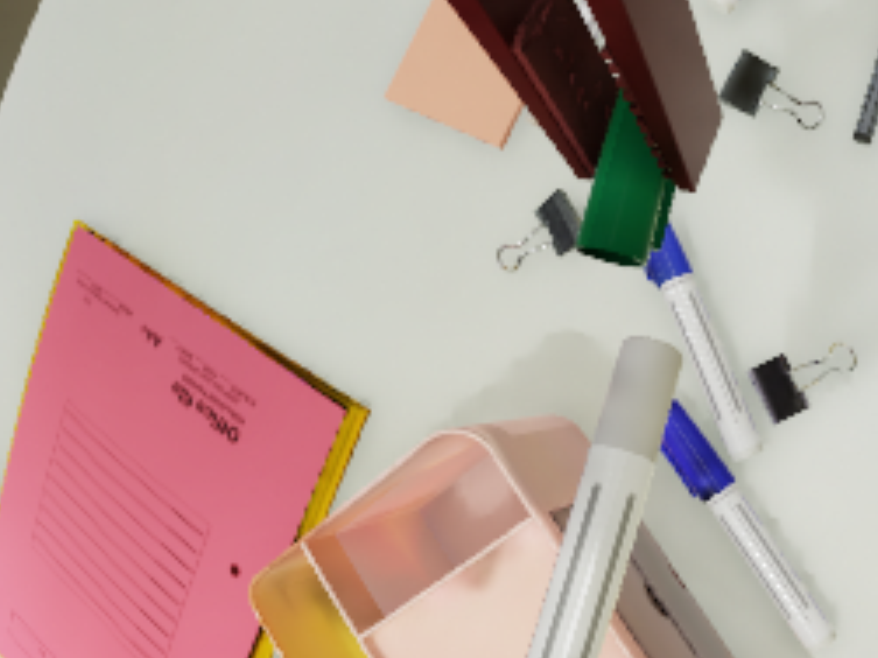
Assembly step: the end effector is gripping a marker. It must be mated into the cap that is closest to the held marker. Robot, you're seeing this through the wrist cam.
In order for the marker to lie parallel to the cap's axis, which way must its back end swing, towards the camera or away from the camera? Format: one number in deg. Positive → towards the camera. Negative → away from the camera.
-15

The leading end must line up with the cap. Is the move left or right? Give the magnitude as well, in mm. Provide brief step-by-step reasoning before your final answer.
Leading end at [653, 348], cap at [610, 257]
Gap along the axis ≈ 17.3 mm
Pushed straight in, it lands at [672, 268]
Its miss has a component of 62.6 px right
Scale that way ≈ 4.69 px/mm
Offset = 62.6 / 4.69 = 13.3 mm
Answer: 13.3 mm left

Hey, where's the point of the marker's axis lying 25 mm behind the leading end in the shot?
[621, 461]

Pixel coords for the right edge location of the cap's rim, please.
[643, 265]

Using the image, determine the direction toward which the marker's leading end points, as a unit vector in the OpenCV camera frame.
[0.29, -0.92, 0.28]

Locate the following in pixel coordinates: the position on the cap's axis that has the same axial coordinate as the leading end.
[591, 334]

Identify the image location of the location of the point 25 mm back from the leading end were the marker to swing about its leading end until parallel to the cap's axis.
[624, 464]

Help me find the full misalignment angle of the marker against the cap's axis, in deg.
15
